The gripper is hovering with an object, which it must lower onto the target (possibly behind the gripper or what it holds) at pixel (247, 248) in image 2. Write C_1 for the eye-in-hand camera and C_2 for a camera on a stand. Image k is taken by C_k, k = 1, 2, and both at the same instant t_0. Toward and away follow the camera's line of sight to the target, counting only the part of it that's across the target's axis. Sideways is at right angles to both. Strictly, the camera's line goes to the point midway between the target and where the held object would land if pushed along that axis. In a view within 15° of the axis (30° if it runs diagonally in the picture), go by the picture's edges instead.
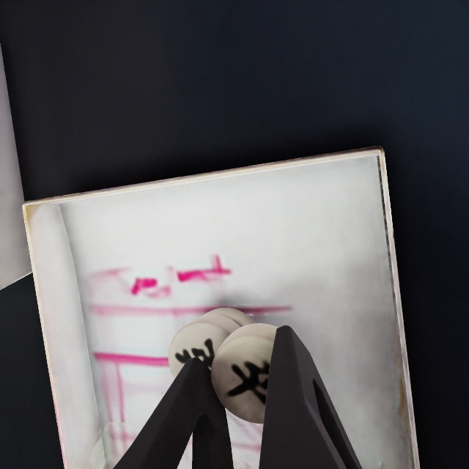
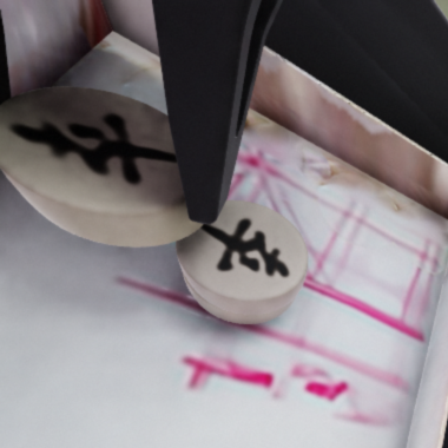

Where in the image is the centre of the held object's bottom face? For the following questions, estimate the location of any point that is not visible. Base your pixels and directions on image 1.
(263, 364)
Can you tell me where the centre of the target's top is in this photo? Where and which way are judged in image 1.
(204, 362)
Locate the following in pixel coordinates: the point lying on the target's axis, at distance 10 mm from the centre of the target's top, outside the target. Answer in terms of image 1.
(193, 374)
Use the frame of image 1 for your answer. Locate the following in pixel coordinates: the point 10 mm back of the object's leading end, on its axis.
(255, 380)
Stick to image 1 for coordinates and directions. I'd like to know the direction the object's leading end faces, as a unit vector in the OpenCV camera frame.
[0.26, -0.17, 0.95]
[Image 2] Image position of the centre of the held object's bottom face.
(129, 191)
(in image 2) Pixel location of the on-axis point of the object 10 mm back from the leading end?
(109, 149)
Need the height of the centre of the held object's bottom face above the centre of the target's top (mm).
4.7
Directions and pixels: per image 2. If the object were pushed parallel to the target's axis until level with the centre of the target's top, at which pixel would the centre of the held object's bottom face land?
(138, 205)
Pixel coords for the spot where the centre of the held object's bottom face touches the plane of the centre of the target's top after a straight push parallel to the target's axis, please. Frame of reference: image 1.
(266, 359)
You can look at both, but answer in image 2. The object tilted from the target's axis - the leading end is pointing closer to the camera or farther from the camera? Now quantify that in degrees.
4 deg closer
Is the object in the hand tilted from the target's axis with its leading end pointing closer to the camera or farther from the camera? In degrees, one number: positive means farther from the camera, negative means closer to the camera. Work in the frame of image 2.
-4
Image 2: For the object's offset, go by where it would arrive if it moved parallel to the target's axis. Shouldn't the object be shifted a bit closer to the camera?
Yes
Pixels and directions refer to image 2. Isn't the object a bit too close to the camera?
No
